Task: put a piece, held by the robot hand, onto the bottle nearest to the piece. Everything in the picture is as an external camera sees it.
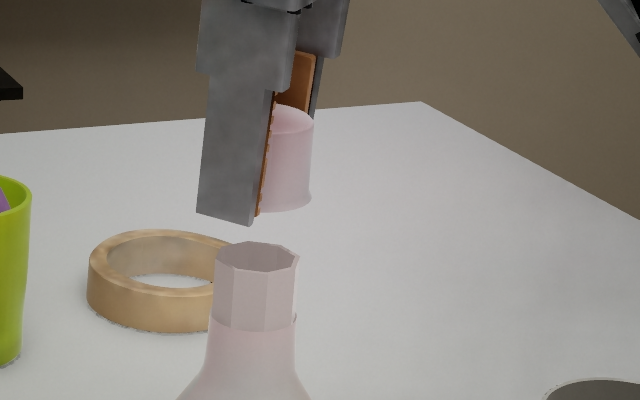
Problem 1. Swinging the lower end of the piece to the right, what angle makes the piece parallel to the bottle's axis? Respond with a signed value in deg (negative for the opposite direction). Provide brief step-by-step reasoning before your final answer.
Lower end at (255, 193)
10 mm back along its center line: (257, 158)
If it were straight, that would be at (257, 159)
The difference has a component of 0.0 px to the right
At about 3.63 px/mm, that's 0.0 / 3.63 = 0.0 mm
Its rear end leans asin(0.0 / 10) = 0° that way
Answer: 0
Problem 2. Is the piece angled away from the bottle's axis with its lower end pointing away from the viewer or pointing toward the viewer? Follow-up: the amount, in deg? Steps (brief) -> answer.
If it were straight, the piece would be seen about 70° from end-on
It's seen about 71° from end-on
Its rear end leans 71 - 70 = 1° away from the viewer, so its lower end points toward the viewer
Answer: 1° toward
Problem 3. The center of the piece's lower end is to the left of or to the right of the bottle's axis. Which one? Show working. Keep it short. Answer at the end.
Lower end at (255, 193), bottle at (257, 257)
Gap along the axis ≈ 19.0 mm
Pushed straight on, it lands at (250, 256)
Its miss has a component of 7.0 px to the left
Scale that way ≈ 3.55 px/mm
Offset = 7.0 / 3.55 = 2.0 mm
Answer: left
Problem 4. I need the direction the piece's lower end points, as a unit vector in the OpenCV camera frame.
[-0.08, 0.94, 0.33]
